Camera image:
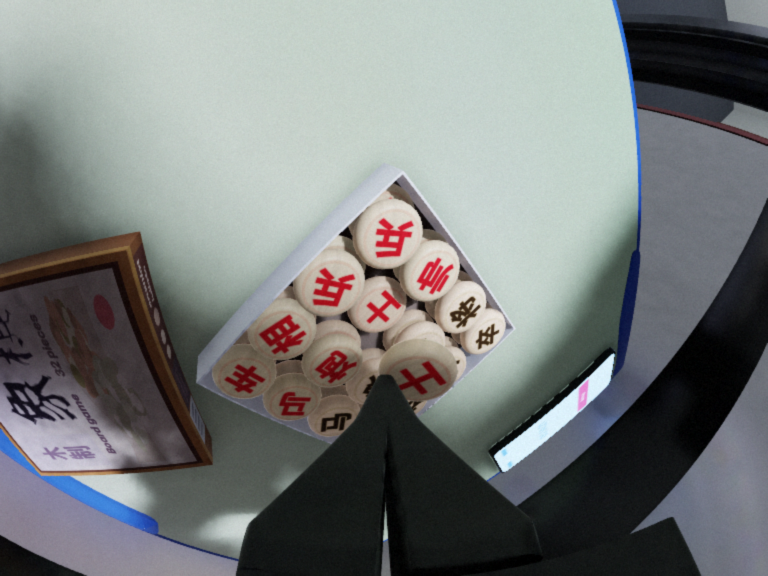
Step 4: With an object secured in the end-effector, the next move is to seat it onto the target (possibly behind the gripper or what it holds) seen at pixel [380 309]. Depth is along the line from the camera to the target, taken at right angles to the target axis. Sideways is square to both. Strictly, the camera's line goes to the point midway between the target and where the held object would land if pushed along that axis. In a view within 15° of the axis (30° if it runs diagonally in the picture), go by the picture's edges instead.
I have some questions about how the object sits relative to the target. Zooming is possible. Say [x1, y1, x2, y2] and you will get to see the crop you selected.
[320, 230, 500, 410]
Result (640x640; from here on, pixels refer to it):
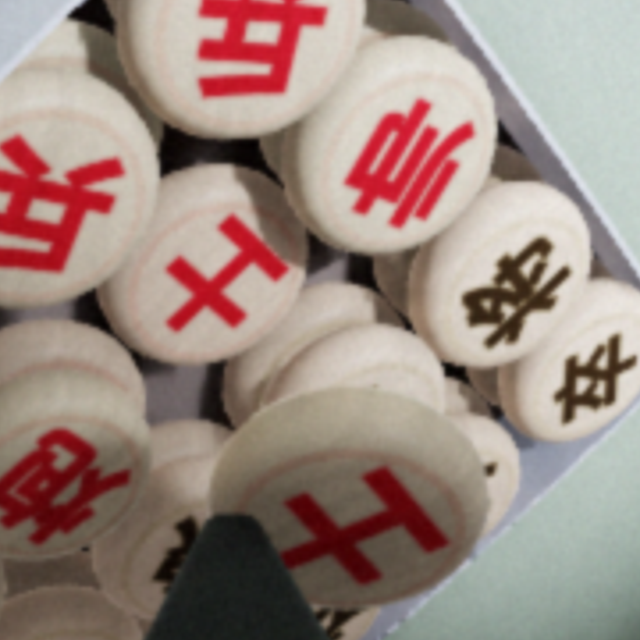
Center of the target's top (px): (216, 284)
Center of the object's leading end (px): (348, 473)
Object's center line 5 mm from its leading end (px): (348, 510)
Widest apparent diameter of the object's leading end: 257 px
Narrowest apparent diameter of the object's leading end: 181 px
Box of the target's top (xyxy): [116, 192, 310, 369]
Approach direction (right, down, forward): [-0.37, -0.47, 0.80]
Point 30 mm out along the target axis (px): (325, 438)
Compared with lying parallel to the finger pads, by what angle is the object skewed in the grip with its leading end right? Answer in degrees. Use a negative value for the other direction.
4
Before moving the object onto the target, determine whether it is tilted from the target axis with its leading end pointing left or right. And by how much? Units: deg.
Right, 24°
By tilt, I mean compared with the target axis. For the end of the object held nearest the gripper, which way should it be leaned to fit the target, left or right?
right
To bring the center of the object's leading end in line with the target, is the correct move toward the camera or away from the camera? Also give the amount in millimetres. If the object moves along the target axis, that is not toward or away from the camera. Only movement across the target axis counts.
Toward, 0.2 mm
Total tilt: 26°
